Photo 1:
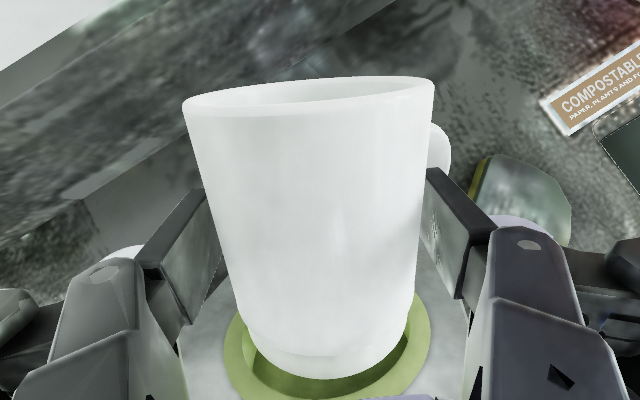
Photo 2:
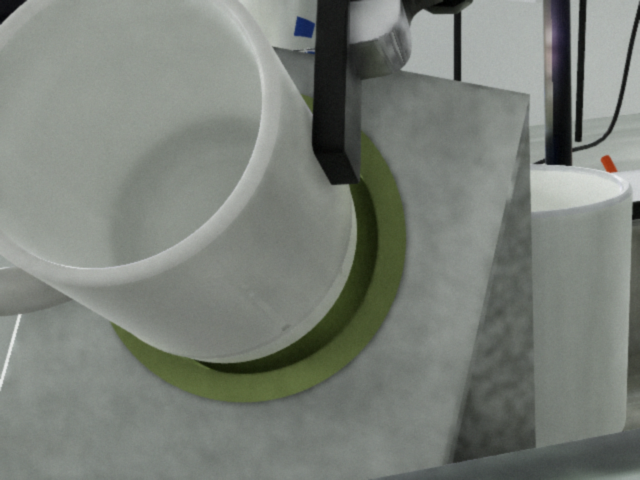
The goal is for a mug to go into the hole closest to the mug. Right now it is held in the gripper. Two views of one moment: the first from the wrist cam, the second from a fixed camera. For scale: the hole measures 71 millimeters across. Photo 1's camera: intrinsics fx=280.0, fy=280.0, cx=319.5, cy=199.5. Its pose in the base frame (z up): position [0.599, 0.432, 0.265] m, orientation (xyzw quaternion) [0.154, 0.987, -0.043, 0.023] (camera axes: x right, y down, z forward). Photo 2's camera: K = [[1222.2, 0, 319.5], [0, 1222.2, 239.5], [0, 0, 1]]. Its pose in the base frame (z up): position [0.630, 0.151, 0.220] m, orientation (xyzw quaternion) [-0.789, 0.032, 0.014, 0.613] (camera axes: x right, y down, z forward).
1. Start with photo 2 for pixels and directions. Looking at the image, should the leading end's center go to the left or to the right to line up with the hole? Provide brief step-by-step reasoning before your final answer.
Leading end at (234, 240), hole at (246, 241)
Gap along the axis ≈ 6.5 mm
Pushed straight in, it lands at (240, 244)
Its miss has a component of 6.1 px to the left
Scale that way ≈ 3.65 px/mm
Offset = 6.1 / 3.65 = 1.7 mm
Answer: right
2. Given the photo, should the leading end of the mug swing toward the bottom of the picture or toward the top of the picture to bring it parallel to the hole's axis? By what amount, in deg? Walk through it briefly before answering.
Leading end at (234, 240)
50 mm back along its center line: (170, 176)
If it were straight, that would be at (184, 201)
The difference has a component of 25.7 px toward the top of the picture
At about 4.36 px/mm, that's 25.7 / 4.36 = 5.9 mm
Its rear end leans asin(5.9 / 50) = 7° that way, so its leading end points toward the bottom of the picture
Answer: up, 7 degrees
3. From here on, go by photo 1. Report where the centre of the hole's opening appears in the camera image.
(324, 316)
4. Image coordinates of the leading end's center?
(326, 302)
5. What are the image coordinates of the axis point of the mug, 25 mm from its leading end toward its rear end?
(322, 256)
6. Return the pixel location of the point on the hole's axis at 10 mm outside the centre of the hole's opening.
(321, 297)
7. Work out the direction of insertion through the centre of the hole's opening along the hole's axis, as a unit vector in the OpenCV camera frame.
[0.14, 0.93, 0.34]
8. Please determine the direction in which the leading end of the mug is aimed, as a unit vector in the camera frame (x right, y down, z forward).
[0.07, 0.89, 0.45]
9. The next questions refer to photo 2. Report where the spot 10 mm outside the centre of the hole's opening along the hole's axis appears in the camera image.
(237, 234)
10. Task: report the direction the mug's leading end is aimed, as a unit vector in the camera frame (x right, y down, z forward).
[0.22, 0.29, 0.93]
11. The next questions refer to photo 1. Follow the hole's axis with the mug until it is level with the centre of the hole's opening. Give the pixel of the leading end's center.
(328, 314)
